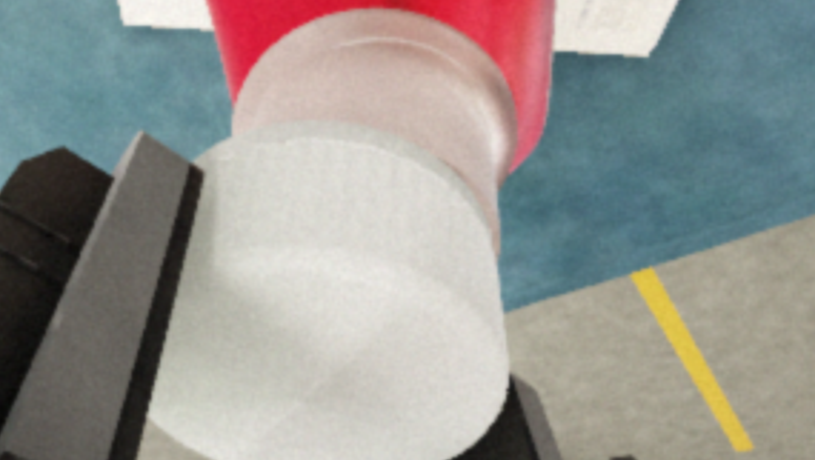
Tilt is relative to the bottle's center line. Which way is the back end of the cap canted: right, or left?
It's canted right.
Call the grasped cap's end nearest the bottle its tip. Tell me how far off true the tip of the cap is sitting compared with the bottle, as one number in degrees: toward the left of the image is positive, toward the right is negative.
2°
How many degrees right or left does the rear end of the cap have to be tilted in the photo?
2° left.
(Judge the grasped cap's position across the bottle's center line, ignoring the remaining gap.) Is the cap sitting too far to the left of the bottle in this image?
Yes
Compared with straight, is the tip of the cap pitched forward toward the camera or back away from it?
The tip is pitched back away from the camera.
